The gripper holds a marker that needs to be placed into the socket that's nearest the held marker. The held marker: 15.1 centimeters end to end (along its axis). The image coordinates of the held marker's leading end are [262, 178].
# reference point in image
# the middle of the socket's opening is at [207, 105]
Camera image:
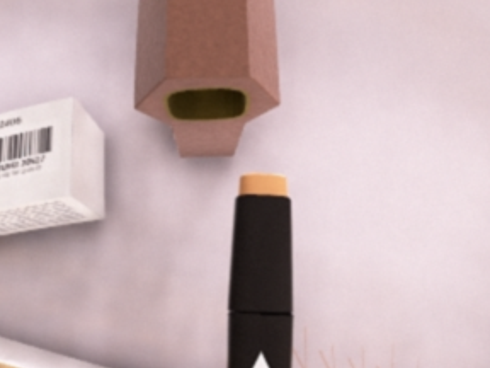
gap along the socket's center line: 25 mm
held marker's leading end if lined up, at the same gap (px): [208, 194]
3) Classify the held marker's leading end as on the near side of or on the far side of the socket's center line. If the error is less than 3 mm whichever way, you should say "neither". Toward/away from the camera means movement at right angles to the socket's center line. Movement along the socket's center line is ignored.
near side
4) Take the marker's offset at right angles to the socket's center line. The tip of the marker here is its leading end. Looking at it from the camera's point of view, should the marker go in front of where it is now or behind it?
behind
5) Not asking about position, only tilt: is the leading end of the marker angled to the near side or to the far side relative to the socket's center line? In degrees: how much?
near side, 1 deg
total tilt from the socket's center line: 3 deg
